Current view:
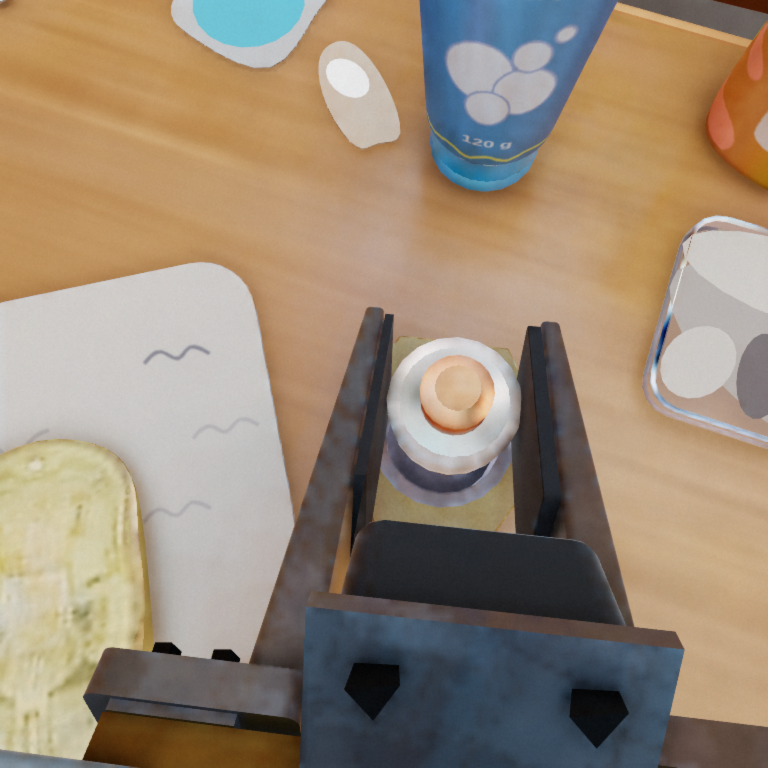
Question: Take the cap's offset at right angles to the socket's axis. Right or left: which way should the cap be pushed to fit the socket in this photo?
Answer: It should be pushed to the left.
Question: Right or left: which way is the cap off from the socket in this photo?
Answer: It's off to the right.
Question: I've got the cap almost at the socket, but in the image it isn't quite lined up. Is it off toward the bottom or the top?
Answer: top
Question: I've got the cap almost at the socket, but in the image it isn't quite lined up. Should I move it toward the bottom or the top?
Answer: bottom
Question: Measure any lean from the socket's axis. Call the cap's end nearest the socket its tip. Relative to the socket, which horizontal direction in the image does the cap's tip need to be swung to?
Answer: Left
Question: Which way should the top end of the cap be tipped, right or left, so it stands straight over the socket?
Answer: It should be tipped right.
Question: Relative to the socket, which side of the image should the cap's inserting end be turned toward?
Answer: Left
